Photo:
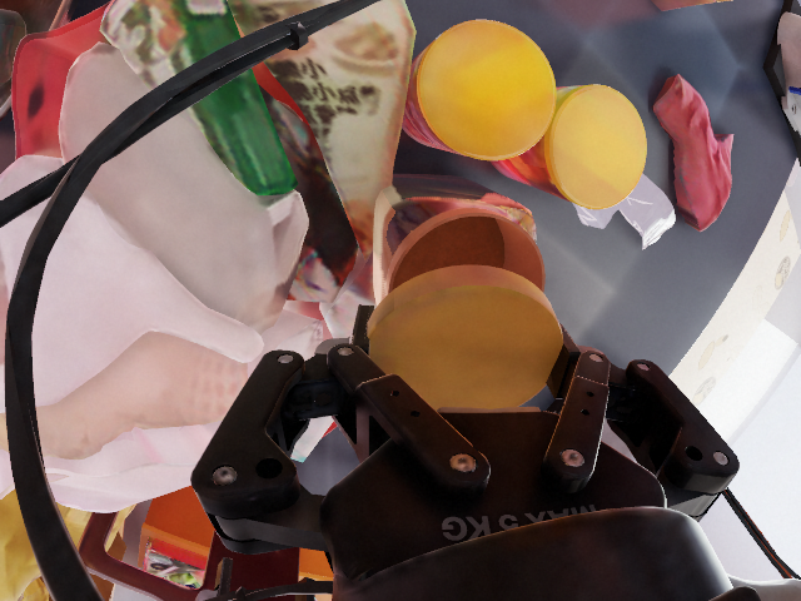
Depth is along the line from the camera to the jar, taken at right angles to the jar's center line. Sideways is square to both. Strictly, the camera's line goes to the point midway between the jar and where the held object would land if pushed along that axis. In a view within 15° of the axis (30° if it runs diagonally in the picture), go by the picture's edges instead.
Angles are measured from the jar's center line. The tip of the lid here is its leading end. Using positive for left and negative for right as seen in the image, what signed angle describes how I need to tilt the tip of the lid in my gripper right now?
14°
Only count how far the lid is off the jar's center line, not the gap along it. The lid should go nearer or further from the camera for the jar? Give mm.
Nearer, 6.0 mm.
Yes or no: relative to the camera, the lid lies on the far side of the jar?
Yes
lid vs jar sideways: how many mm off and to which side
14.8 mm, left
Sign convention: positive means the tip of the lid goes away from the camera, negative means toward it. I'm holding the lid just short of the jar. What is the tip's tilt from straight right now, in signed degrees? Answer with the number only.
-6
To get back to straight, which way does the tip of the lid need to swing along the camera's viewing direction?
Away from the camera
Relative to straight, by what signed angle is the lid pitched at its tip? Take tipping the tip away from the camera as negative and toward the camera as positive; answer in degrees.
+6°
